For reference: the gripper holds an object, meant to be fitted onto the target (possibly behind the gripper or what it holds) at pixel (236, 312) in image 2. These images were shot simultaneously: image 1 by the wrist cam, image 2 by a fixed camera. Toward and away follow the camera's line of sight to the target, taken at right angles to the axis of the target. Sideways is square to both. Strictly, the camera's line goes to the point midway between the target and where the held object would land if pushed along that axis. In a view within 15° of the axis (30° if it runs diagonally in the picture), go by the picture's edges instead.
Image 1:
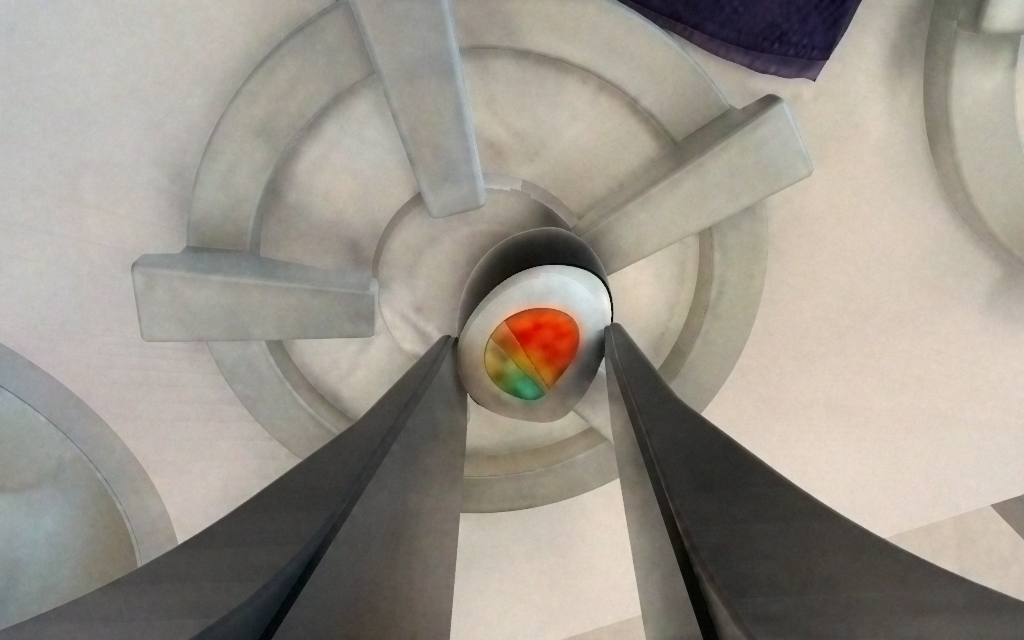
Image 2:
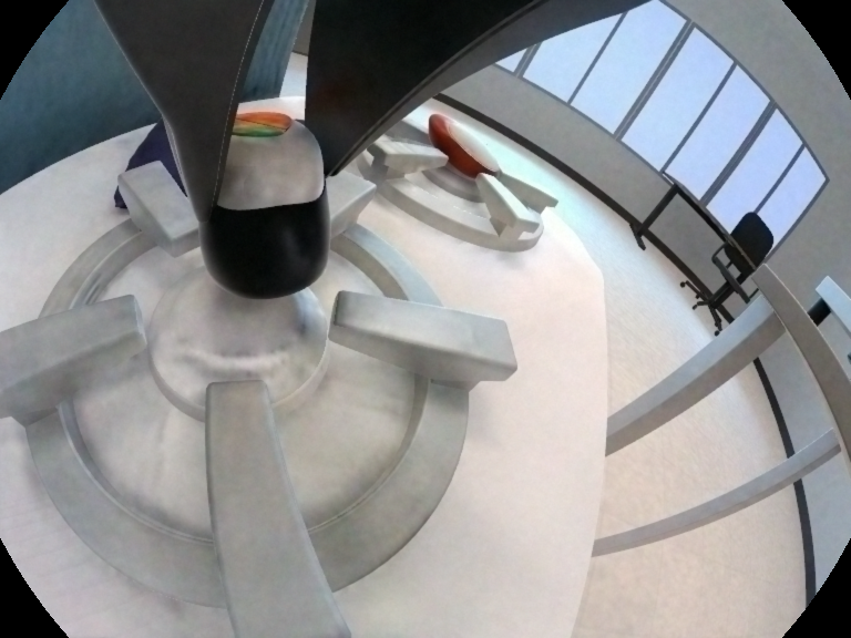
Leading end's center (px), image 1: [532, 305]
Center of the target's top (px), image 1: [486, 298]
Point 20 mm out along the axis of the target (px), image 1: [489, 341]
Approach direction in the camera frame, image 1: [-0.07, -0.44, 0.90]
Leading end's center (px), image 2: [263, 250]
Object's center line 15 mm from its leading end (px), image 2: [265, 192]
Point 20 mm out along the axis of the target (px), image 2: [234, 247]
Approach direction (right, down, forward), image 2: [-0.38, 0.62, 0.68]
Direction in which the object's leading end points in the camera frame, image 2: [-0.30, 0.67, 0.68]
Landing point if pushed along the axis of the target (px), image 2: [261, 289]
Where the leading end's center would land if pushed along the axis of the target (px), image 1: [526, 280]
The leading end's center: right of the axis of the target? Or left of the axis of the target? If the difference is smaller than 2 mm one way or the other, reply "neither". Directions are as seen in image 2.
Right
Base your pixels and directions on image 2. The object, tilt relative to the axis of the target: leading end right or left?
Right
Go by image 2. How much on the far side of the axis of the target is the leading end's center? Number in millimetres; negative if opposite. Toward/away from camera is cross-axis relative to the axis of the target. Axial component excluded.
7
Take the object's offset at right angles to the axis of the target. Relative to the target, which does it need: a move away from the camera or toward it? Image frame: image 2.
toward
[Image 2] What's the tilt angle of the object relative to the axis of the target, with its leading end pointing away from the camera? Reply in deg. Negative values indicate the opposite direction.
-4
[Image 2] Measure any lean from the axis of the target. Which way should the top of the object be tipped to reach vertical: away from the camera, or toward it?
toward
